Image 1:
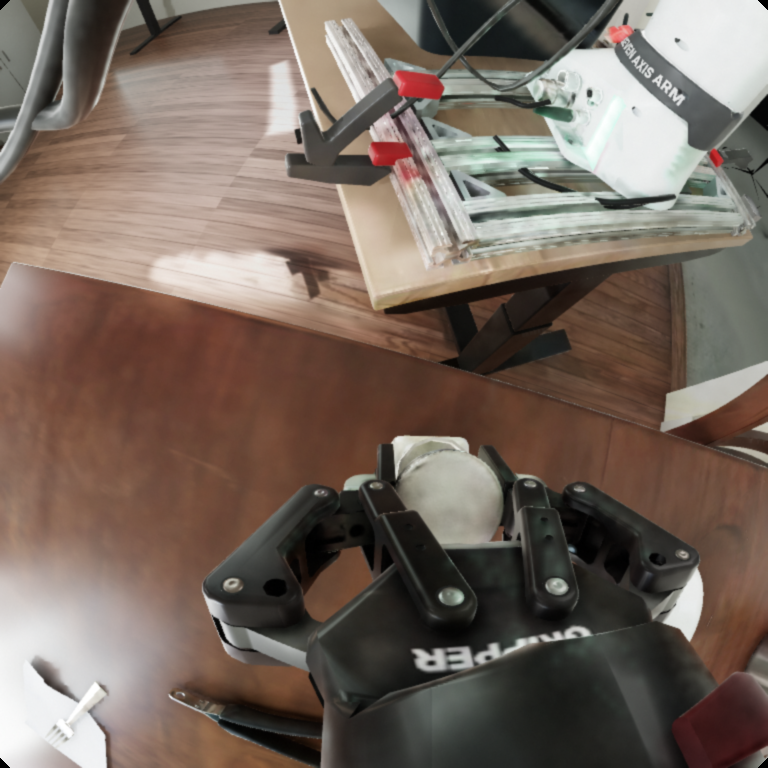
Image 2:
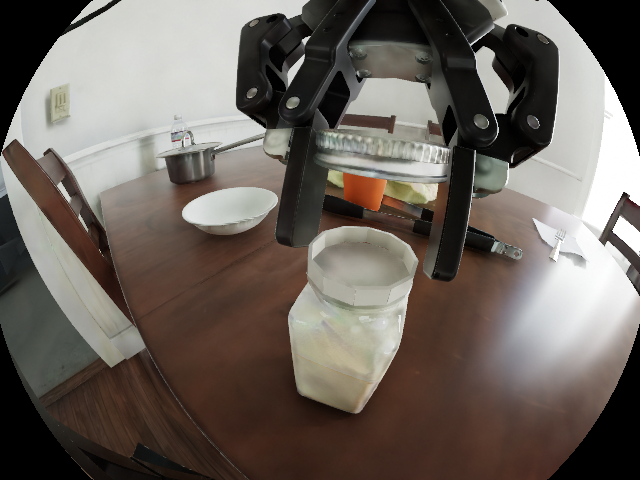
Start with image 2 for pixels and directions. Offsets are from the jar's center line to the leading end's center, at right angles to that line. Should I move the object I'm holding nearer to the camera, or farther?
I should move it nearer.
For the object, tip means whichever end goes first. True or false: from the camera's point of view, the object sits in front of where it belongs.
False
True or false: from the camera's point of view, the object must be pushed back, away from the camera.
False
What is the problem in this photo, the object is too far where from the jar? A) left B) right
B
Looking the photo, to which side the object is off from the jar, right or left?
Right
